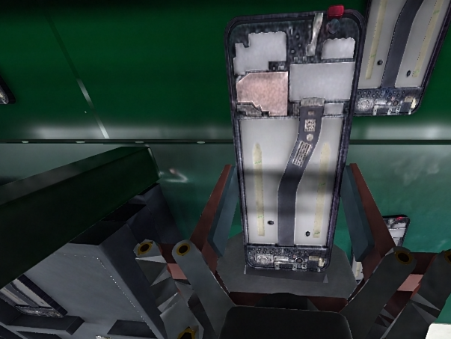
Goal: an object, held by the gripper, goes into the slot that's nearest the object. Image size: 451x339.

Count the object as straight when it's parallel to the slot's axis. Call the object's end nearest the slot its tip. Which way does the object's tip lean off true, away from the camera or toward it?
Toward
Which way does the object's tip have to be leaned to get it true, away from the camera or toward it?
Away
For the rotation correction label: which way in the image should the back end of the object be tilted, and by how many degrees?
Right, 7.1°
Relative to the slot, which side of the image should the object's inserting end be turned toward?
Left
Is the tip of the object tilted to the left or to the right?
The tip is tilted to the right.
